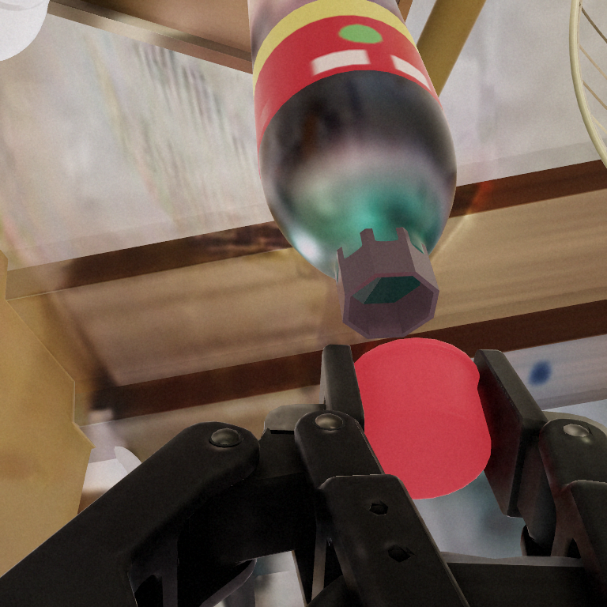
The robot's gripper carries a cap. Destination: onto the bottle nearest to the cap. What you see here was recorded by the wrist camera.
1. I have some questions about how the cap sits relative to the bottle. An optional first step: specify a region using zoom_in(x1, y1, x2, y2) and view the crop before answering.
zoom_in(190, 180, 520, 510)
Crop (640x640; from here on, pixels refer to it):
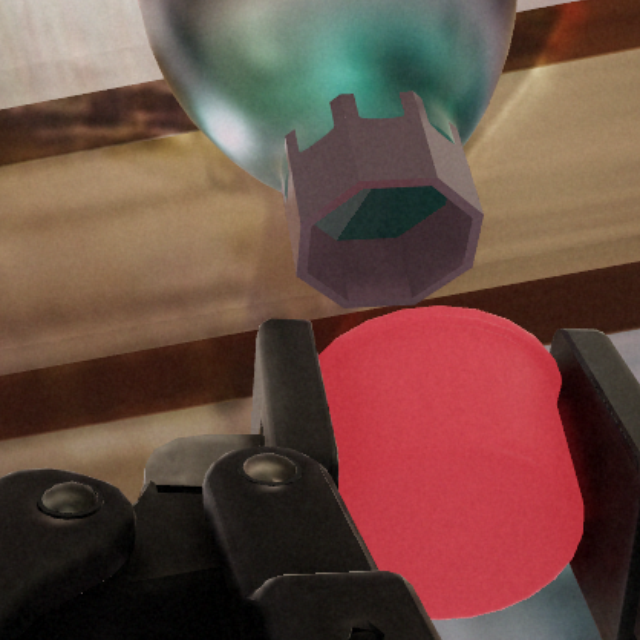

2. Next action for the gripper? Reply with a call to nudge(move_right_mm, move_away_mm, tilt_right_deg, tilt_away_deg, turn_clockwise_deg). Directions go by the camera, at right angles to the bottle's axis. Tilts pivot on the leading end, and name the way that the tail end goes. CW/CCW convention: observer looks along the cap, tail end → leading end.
nudge(0.1, -3.9, 3, 9, 0)

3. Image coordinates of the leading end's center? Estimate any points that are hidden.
(428, 407)

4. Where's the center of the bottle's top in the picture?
(388, 246)

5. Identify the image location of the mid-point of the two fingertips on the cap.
(424, 392)

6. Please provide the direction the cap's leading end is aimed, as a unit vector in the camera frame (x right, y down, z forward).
[0.01, -0.60, 0.80]

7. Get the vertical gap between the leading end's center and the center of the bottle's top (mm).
24

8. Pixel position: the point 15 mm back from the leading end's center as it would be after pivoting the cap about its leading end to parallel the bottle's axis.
(454, 511)

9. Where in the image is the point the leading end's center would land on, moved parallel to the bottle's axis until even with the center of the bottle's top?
(392, 265)

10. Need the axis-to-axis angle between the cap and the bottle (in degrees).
10
